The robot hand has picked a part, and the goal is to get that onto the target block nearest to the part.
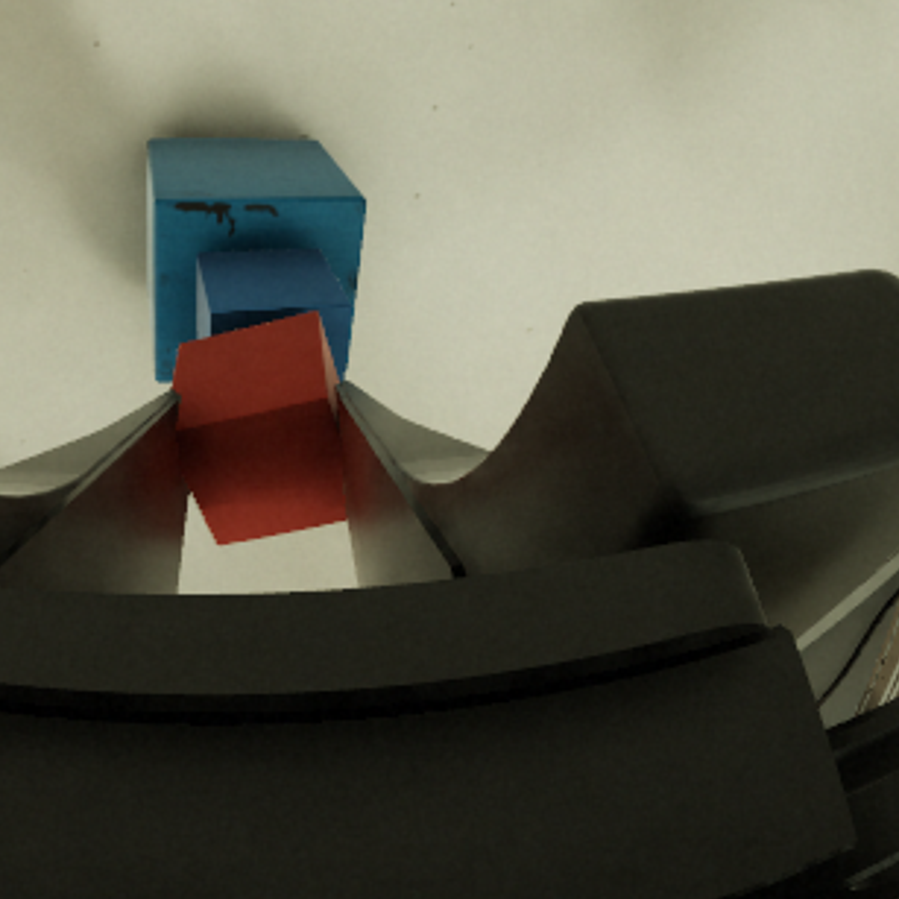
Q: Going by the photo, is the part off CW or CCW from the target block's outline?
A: It's off 18° CCW.
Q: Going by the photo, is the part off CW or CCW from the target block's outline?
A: It's off 18° CCW.
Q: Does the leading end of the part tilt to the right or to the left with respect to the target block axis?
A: Right
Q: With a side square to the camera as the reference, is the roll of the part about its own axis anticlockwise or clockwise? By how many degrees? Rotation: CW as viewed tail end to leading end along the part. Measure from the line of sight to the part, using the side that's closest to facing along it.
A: 16° anticlockwise
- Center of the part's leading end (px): (267, 384)
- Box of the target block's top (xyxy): [209, 304, 353, 430]
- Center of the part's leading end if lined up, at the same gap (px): (284, 382)
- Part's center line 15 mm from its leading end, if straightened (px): (281, 429)
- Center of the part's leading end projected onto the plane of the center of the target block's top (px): (263, 371)
